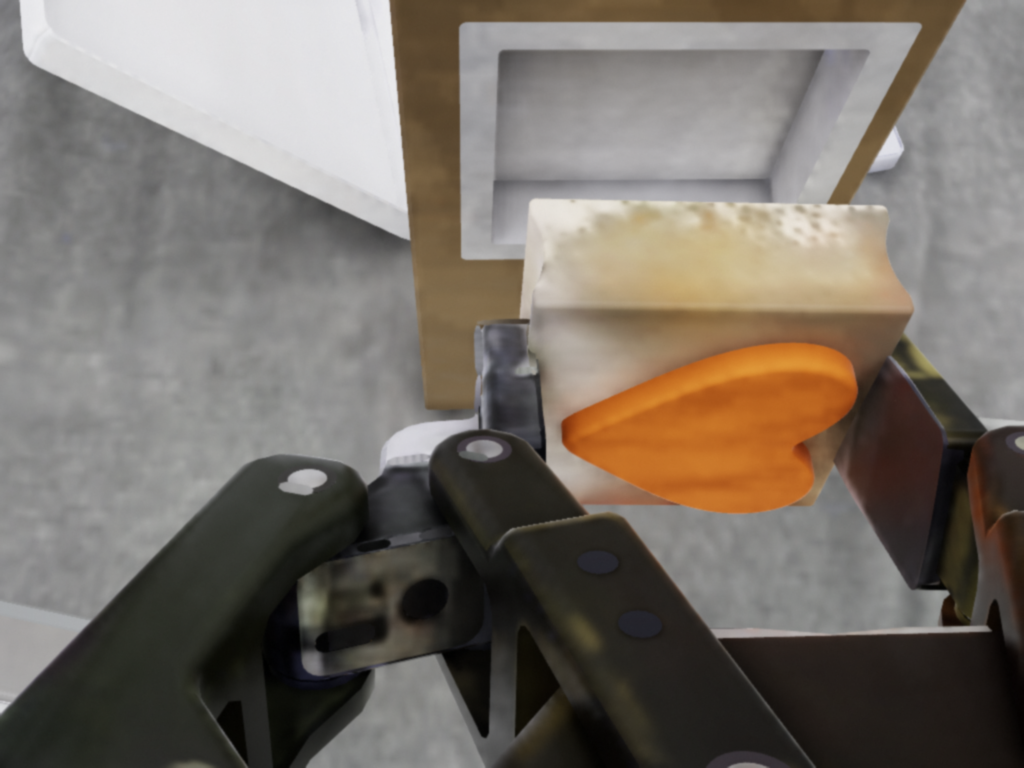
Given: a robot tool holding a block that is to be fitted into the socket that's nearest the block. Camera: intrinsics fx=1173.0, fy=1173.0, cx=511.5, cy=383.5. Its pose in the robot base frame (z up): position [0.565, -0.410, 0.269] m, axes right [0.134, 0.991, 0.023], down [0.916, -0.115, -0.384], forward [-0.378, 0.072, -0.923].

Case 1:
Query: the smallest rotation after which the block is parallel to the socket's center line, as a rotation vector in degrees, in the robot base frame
[1, 13, 1]

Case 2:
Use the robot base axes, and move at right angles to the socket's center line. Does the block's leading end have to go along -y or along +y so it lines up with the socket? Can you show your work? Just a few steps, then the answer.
Move right ≈ -1.1 mm, along [0.10, 0.98, 0.19]
Move farther from the camera ≈ 0.7 mm, along [0.02, 0.19, -0.98]
y: -1.1 × 0.98 + 0.7 × 0.19 = -0.9 mm
=> -y

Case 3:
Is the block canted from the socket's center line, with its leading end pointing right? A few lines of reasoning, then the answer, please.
Leading end at (679, 317)
20 mm back along its center line: (693, 429)
If it were straight, that would be at (690, 442)
The difference has a component of 3.8 px right
At about 7.13 px/mm, that's 3.8 / 7.13 = 0.5 mm
Its back end leans asin(0.5 / 20) = 1° that way, so its leading end points left
=> No

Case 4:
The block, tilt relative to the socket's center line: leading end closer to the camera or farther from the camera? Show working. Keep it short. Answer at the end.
If it were straight, the block would be seen about 65° from end-on
It's seen about 52° from end-on
Its back end leans 65 - 52 = 13° closer to the camera, so its leading end points farther from the camera
=> Farther

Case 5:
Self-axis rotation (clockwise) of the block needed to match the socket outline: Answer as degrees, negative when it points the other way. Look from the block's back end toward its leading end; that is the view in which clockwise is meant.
-1

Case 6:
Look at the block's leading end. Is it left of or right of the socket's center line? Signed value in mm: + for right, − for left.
1.1

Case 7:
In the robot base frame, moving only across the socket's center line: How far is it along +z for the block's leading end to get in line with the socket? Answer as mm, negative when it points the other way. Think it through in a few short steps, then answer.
Move right ≈ -1.1 mm, along [0.10, 0.98, 0.19]
Move farther from the camera ≈ 0.7 mm, along [0.02, 0.19, -0.98]
z: -1.1 × 0.19 + 0.7 × -0.98 = -0.9 mm
=> -0.9

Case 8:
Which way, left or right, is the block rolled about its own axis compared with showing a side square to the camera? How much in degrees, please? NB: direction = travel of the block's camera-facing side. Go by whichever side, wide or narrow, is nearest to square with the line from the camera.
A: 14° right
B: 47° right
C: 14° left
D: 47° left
A

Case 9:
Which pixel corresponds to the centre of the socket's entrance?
(657, 159)

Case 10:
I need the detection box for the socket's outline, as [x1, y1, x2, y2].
[491, 49, 871, 244]

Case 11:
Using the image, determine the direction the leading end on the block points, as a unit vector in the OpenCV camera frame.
[-0.02, -0.82, 0.58]

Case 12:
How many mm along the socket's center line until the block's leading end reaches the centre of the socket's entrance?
28.5 mm

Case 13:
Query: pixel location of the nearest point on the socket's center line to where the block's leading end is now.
(671, 319)

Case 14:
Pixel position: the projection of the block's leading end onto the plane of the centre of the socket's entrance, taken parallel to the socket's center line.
(664, 156)
